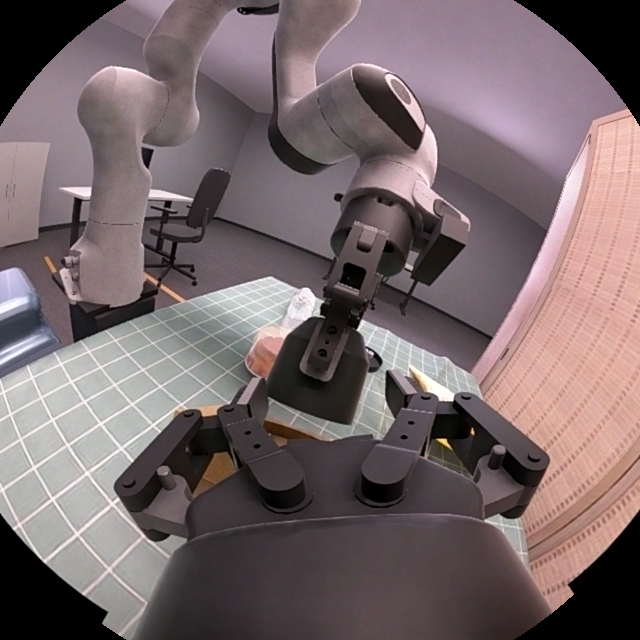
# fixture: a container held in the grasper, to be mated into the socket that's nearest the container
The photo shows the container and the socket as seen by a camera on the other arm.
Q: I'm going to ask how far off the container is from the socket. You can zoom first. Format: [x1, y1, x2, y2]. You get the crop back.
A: [190, 330, 380, 520]
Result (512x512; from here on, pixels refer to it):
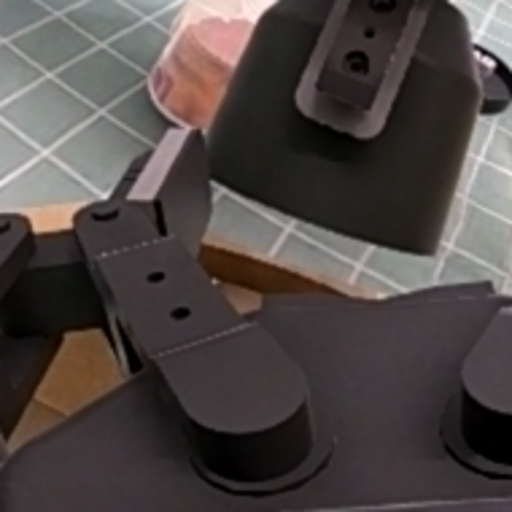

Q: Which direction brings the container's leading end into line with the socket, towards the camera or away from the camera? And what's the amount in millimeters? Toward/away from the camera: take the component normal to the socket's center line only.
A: Unclear from this view: probably between 12 mm towards and 4 mm away. A closer look or another angle would help.

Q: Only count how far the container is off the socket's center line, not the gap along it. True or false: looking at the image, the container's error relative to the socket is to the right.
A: True

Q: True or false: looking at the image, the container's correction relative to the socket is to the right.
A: False

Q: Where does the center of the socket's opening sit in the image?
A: (267, 287)

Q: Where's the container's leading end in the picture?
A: (313, 210)

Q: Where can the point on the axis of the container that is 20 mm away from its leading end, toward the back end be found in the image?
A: (337, 148)

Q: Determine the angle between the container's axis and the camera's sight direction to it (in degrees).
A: 85°

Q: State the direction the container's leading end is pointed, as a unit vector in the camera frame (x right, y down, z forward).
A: [-0.35, 0.91, -0.24]

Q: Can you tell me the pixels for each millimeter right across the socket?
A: 3.5

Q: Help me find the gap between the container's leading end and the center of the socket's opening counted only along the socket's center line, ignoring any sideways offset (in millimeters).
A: 25 mm

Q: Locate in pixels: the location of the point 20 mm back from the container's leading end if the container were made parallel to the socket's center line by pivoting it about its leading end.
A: (335, 147)

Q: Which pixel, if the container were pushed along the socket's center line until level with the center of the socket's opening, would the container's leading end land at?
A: (285, 288)
